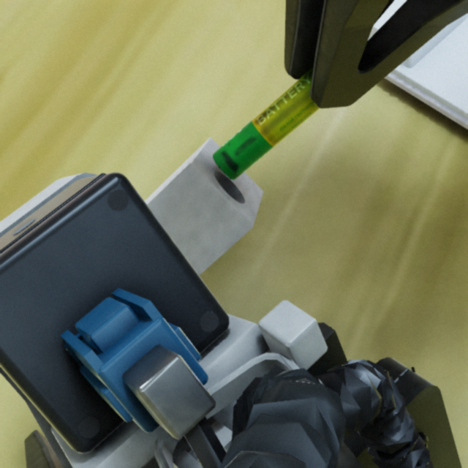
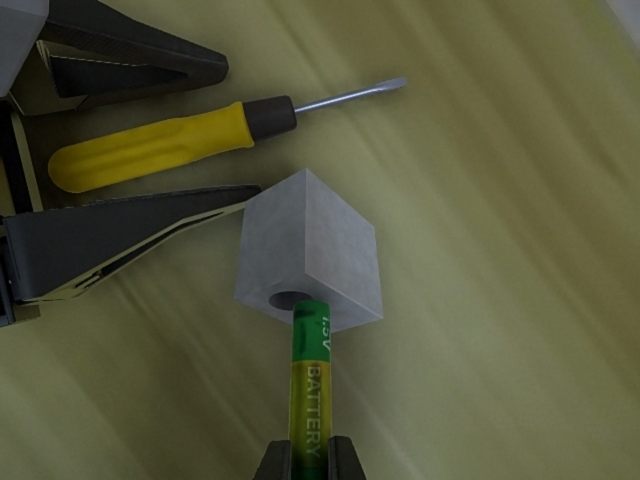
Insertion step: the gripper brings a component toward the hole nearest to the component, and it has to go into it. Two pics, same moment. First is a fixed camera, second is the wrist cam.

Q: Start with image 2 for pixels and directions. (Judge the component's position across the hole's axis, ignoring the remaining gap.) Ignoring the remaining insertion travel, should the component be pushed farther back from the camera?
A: Yes.

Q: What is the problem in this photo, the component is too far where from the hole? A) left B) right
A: B

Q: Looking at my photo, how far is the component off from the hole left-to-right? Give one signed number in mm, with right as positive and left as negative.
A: +5.7 mm

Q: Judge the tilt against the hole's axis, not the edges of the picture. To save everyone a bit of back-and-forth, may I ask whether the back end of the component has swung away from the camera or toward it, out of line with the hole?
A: Away
